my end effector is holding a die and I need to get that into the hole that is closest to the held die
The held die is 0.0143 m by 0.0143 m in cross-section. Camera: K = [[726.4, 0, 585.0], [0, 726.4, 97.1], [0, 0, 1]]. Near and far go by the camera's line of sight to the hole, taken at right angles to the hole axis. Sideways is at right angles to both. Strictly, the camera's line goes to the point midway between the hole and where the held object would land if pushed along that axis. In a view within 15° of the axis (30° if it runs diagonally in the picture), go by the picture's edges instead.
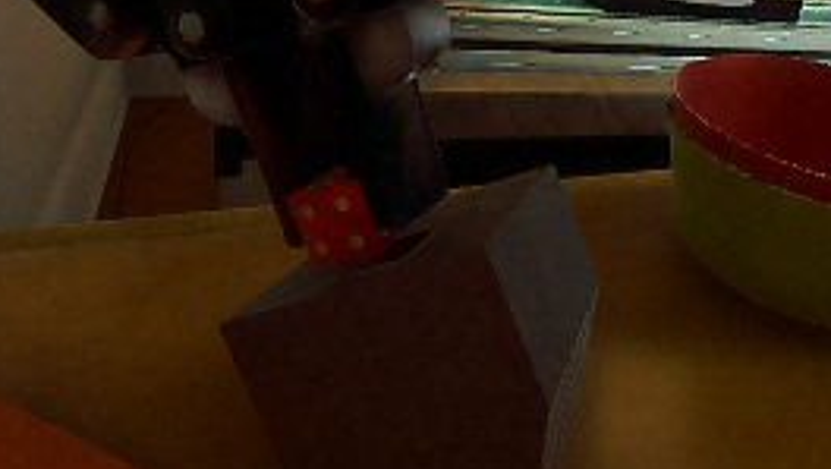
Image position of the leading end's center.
[365, 244]

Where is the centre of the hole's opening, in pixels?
[387, 251]

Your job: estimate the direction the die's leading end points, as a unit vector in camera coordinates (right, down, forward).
[0.28, 0.94, 0.21]

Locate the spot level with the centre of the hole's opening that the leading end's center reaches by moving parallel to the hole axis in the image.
[370, 257]

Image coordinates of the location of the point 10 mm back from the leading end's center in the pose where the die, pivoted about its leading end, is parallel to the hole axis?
[344, 196]

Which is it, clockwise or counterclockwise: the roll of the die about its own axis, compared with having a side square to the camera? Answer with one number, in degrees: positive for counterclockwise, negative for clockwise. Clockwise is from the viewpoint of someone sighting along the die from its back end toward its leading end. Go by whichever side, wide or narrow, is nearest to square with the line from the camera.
-34

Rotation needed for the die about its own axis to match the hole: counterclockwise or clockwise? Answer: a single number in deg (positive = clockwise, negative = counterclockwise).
0

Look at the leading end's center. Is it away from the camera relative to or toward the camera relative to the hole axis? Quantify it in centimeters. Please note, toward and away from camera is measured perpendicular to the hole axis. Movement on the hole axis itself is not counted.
Can't tell exactly from this view: probably between 0.50 cm toward and 0.70 cm away. A closer look or another angle would help.
